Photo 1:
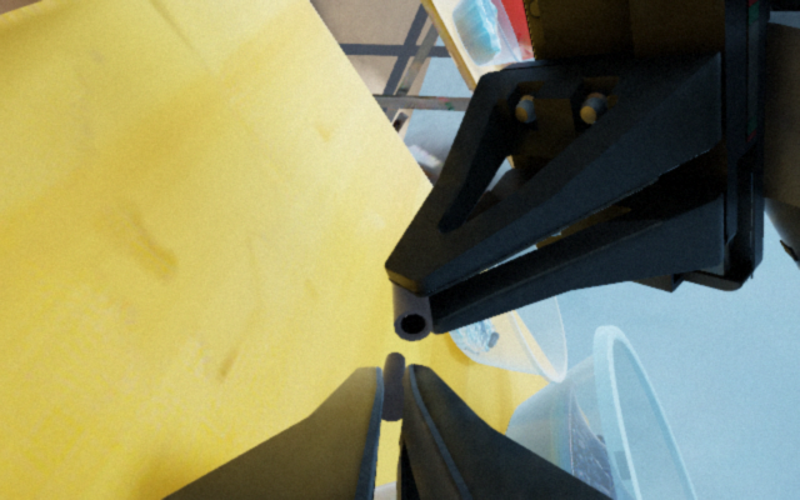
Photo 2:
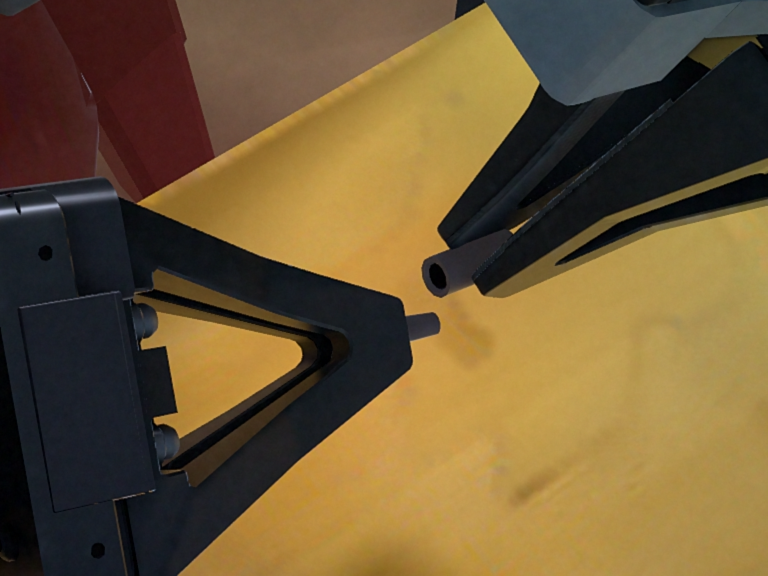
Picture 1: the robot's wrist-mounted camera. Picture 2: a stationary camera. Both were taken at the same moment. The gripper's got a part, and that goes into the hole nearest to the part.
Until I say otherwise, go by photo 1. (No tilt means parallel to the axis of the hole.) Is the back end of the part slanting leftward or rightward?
It slants leftward.
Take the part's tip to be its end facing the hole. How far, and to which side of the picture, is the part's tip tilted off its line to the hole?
4° to the right
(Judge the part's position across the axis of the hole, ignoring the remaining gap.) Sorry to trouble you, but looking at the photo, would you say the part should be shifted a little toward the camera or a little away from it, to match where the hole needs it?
toward
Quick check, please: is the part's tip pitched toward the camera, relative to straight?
No
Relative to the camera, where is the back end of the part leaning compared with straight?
Toward the camera
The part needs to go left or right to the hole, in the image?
Right
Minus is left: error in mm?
-4 mm
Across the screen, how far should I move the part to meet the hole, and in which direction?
4 mm to the right
